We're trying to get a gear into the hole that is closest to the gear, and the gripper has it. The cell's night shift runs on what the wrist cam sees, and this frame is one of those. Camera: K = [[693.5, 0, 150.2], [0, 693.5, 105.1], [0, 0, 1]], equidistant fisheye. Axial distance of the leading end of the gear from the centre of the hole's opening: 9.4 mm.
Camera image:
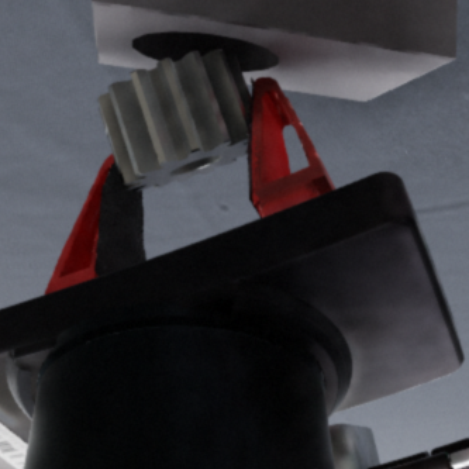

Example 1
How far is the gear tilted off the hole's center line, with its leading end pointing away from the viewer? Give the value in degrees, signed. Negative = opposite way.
7
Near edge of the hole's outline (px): (209,33)
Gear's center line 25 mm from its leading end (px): (194,163)
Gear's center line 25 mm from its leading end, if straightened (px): (155,167)
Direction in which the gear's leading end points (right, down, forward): [-0.31, -0.91, 0.26]

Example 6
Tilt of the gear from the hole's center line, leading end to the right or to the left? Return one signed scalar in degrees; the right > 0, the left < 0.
-25

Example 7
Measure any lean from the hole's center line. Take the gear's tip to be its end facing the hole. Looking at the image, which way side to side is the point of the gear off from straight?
Left
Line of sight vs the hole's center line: 76°
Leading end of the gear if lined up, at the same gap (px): (201,85)

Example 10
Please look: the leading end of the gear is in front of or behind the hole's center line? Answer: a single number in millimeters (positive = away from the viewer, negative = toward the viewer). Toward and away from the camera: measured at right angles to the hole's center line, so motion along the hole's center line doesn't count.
1.4
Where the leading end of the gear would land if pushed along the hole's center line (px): (171,50)
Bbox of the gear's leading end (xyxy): [97, 48, 235, 110]
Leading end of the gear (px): (167,81)
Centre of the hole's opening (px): (205,53)

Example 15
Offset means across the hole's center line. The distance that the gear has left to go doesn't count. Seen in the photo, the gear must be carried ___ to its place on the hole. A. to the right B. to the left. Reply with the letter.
A

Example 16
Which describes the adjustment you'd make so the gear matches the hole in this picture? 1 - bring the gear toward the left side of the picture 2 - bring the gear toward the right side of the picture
2
